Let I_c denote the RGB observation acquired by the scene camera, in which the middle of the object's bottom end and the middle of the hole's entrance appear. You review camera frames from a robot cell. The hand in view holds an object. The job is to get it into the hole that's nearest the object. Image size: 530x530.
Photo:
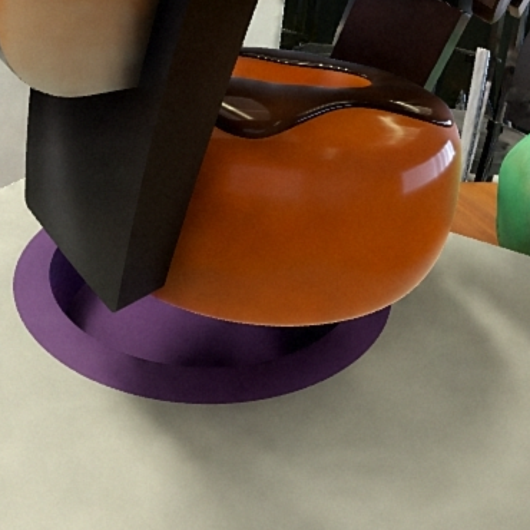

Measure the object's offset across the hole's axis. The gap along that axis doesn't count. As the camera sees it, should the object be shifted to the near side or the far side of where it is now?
the far side

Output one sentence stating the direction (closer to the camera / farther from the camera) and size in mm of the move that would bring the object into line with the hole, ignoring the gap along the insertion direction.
Move it 8.5 mm farther from the camera.

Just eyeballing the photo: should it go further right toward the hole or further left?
It should go further left.
